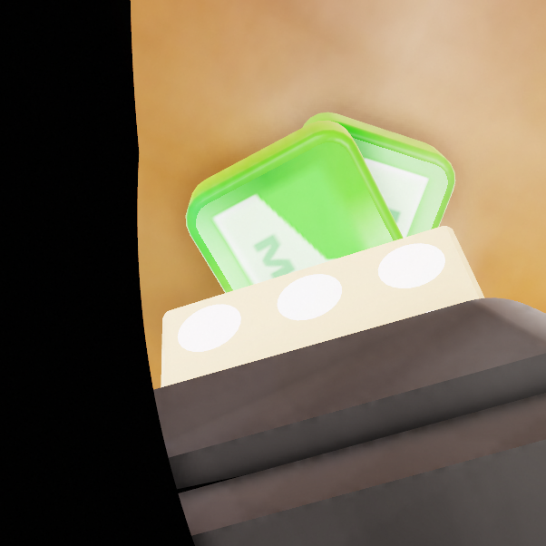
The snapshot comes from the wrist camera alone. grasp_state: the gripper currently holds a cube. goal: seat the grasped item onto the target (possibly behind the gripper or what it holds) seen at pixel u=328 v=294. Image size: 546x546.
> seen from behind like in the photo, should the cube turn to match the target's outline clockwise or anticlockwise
anticlockwise
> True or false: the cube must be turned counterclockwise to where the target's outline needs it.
True
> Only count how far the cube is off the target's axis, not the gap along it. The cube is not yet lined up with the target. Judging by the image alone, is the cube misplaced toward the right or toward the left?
Toward the left
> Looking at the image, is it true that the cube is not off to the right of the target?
Yes
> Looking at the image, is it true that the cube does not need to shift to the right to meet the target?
No
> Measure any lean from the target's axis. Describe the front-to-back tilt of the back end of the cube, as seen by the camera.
Leaning away from the camera
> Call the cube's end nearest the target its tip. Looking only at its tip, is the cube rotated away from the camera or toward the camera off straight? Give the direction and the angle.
Toward the camera, 18°
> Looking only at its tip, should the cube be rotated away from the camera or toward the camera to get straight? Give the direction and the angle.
Away from the camera, 18°
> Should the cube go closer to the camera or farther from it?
Farther
